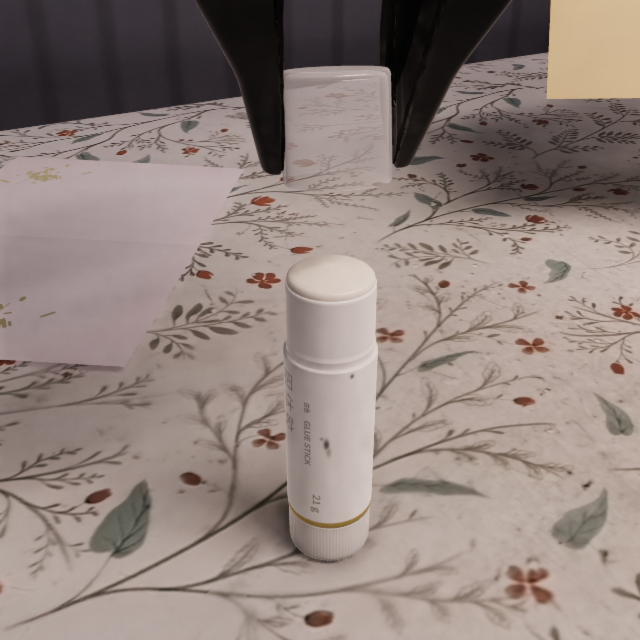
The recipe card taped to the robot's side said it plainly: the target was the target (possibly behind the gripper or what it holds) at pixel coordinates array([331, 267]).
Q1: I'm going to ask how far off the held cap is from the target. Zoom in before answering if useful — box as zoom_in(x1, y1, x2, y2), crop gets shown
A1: zoom_in(200, 50, 550, 400)
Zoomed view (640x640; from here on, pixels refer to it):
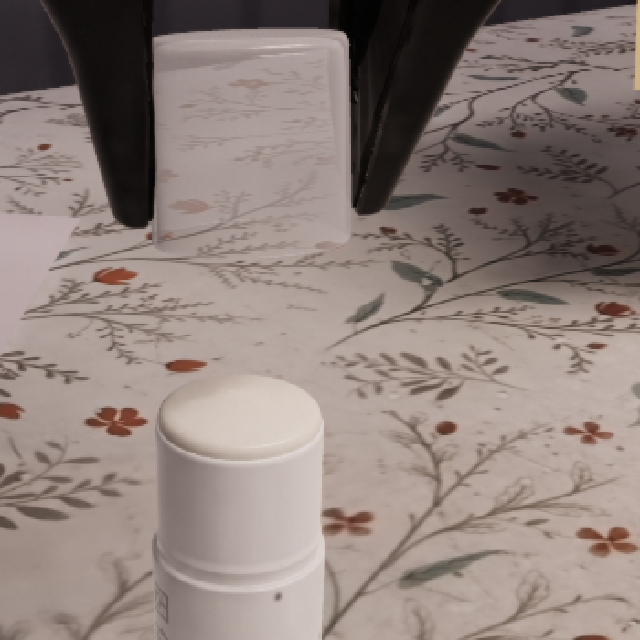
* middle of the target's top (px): (239, 397)
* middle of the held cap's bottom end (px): (251, 239)
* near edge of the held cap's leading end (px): (251, 260)
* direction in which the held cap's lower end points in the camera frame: [0.03, 0.93, 0.36]
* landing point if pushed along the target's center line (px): (250, 394)
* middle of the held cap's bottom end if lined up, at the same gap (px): (240, 241)
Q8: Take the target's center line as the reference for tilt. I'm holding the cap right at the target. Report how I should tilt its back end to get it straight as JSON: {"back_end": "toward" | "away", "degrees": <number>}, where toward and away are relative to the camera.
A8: {"back_end": "toward", "degrees": 10}
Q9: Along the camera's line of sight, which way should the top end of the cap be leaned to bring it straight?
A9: Toward the camera
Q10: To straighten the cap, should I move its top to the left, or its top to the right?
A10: Top to the right
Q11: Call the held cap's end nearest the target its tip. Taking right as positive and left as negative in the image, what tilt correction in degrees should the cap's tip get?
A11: -2°
